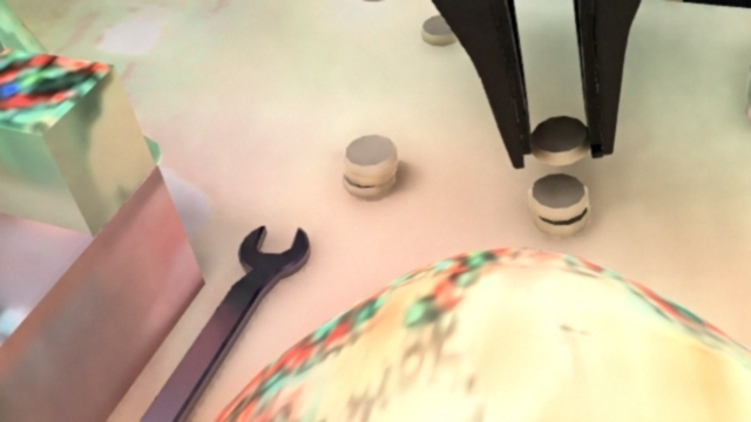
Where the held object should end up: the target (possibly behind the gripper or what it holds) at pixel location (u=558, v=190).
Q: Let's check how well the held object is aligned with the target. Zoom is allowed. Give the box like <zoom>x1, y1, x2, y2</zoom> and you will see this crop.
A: <zoom>490, 120, 620, 250</zoom>
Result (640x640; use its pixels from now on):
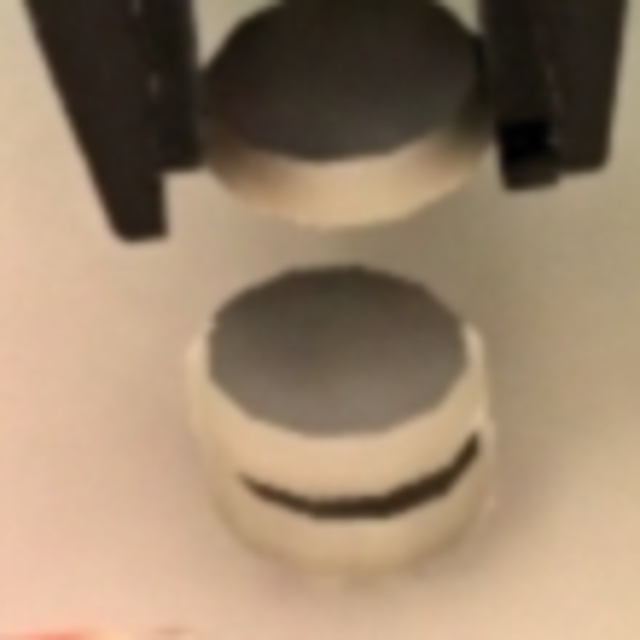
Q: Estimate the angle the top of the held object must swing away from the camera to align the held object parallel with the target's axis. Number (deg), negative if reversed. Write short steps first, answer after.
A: If it were straight, the held object would be seen about 50° from end-on
It's seen about 47° from end-on
Its top leans 50 - 47 = 3° toward the camera, so its leading end points away from the camera
Final answer: 3
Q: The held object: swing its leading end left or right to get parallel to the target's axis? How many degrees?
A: Left, 5 degrees
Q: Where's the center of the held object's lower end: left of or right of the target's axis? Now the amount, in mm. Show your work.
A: Leading end at (349, 131), target at (336, 350)
Gap along the axis ≈ 12.5 mm
Pushed straight on, it lands at (347, 303)
Its miss has a component of 10.5 px right
Scale that way ≈ 18.44 px/mm
Offset = 10.5 / 18.44 = 0.6 mm
Final answer: Right, 0.6 mm
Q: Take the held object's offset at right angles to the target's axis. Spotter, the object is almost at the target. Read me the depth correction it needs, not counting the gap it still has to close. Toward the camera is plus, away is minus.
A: +3.9 mm
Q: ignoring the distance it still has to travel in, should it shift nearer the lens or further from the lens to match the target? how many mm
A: nearer the lens, 3.9 mm
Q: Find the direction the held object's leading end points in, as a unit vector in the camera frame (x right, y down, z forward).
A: [0.24, 0.67, 0.70]
